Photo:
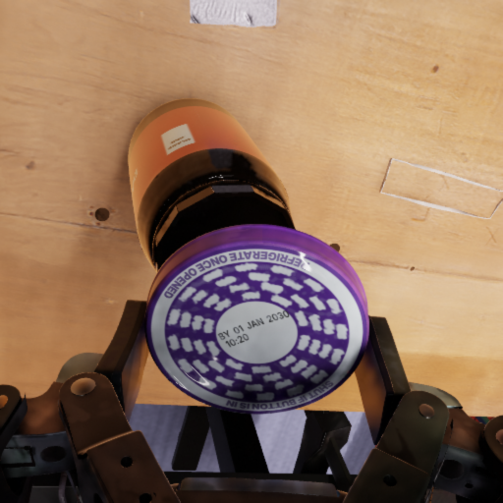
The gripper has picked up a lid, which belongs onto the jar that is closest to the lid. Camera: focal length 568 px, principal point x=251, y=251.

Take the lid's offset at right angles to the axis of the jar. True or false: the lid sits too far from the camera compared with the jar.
False
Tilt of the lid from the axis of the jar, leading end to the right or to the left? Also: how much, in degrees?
right, 14.3 deg
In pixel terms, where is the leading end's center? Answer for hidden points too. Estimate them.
x=256, y=318
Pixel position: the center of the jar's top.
x=230, y=259
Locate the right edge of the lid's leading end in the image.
x=365, y=292
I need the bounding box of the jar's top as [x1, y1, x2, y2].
[157, 191, 299, 319]
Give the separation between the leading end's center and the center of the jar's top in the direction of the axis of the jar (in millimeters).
60 mm
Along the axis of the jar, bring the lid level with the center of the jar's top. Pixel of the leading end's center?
x=220, y=230
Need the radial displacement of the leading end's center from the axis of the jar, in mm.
14 mm
